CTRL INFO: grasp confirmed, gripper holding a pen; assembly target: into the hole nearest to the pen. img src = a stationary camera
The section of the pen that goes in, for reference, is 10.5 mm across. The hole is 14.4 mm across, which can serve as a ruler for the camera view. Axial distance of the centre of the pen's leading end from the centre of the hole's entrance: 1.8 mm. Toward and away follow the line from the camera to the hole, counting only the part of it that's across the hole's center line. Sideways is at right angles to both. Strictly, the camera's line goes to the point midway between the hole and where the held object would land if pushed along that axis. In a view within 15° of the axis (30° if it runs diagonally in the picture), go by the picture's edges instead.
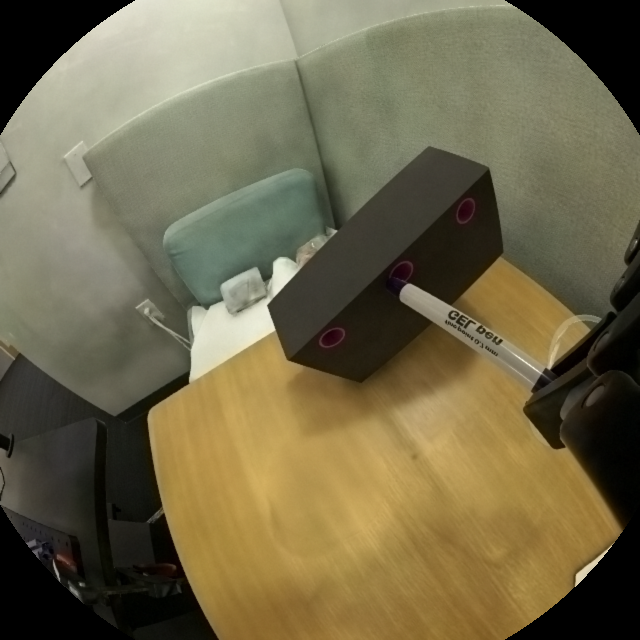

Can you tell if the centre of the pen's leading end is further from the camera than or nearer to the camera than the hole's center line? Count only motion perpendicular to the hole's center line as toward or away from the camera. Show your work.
Leading end at (388, 282), hole at (401, 273)
Gap along the axis ≈ 1.8 mm
Pushed straight in, it lands at (387, 280)
Its miss has a component of 5.2 px nearer to the camera
Scale that way ≈ 1.1 px/mm
Offset = 5.2 / 1.1 = 4.7 mm
Answer: nearer

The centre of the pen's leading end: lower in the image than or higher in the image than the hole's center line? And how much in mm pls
lower, 8.6 mm

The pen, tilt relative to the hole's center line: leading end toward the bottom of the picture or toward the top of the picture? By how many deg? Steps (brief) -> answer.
Leading end at (388, 282)
50 mm back along its center line: (461, 326)
If it were straight, that would be at (446, 348)
The difference has a component of 25.4 px toward the top of the picture
At about 2.25 px/mm, that's 25.4 / 2.25 = 11.3 mm
Its back end leans asin(11.3 / 50) = 13° that way, so its leading end points toward the bottom of the picture
Answer: down, 13°

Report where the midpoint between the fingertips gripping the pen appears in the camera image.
(554, 403)

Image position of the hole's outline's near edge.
(395, 267)

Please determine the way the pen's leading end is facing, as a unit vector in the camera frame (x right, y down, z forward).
[-0.45, -0.47, 0.76]

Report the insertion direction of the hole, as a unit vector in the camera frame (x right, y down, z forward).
[-0.37, -0.67, 0.65]

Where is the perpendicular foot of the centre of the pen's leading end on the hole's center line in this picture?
(403, 275)
